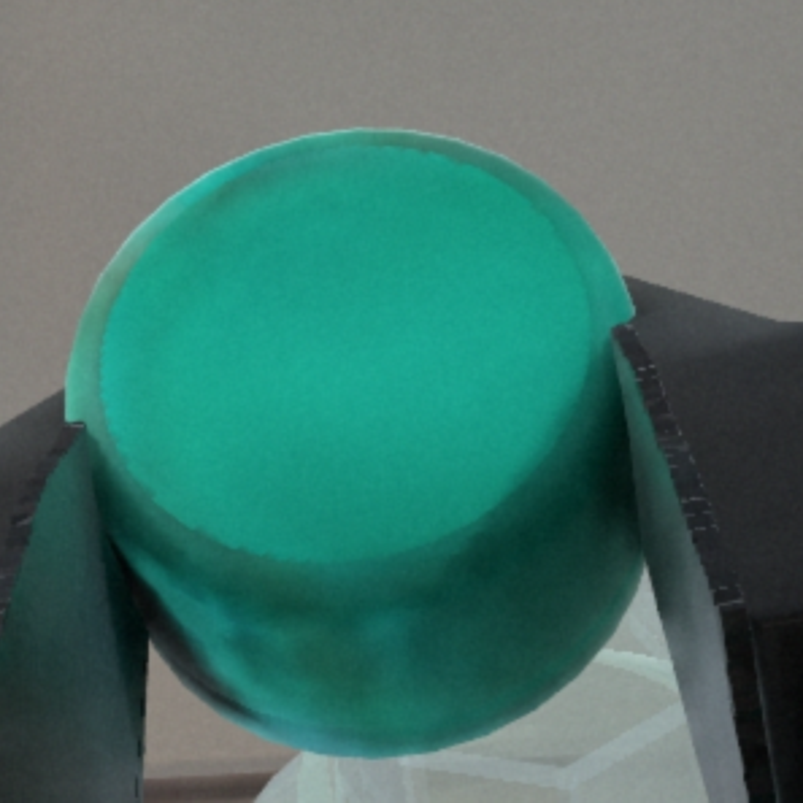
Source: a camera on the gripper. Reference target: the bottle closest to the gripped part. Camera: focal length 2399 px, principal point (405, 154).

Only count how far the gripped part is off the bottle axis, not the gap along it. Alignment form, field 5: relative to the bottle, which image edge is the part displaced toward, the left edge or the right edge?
Left edge

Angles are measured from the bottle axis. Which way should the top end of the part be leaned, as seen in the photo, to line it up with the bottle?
Right

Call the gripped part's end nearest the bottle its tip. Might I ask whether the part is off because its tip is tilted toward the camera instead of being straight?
No

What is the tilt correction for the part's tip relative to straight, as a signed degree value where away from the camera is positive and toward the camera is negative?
-12°

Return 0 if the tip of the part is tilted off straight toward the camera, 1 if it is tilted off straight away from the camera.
1

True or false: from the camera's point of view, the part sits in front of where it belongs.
False

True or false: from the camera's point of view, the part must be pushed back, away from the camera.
False
